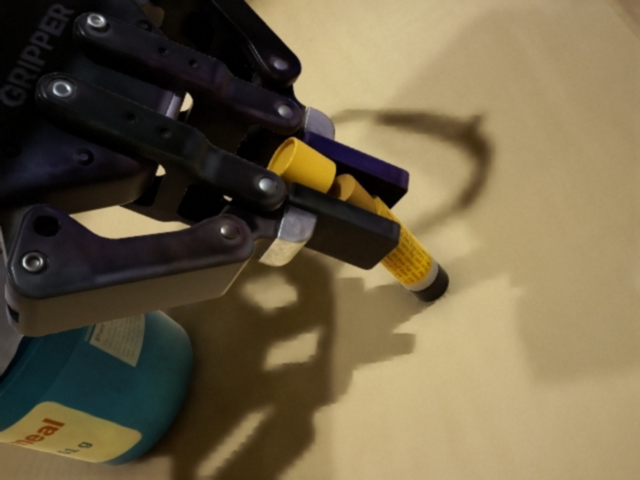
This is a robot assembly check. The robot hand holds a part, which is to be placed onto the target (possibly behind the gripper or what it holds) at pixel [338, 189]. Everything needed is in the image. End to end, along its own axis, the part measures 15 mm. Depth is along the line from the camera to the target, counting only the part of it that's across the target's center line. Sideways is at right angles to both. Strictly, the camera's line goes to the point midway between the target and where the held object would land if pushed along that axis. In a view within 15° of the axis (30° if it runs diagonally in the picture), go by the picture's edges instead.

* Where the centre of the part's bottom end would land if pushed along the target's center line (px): (329, 192)
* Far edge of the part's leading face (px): (314, 175)
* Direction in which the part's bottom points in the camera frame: [0.78, 0.44, 0.44]
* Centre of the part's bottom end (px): (320, 183)
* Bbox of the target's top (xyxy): [323, 174, 354, 205]

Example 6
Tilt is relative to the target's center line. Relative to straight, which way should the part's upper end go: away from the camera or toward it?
Its upper end should go toward the camera.

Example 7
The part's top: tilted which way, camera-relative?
Away from the camera.
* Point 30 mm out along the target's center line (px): (281, 130)

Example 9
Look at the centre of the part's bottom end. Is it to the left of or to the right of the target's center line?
Left

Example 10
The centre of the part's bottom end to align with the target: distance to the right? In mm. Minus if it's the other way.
2.7
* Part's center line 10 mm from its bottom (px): (294, 167)

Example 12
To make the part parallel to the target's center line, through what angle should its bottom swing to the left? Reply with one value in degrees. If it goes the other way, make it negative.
13

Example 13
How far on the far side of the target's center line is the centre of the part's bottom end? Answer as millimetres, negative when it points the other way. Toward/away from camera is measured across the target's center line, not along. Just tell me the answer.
2.1

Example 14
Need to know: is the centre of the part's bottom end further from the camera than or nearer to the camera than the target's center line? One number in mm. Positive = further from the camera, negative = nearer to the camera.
2.1
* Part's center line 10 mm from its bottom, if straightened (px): (302, 165)
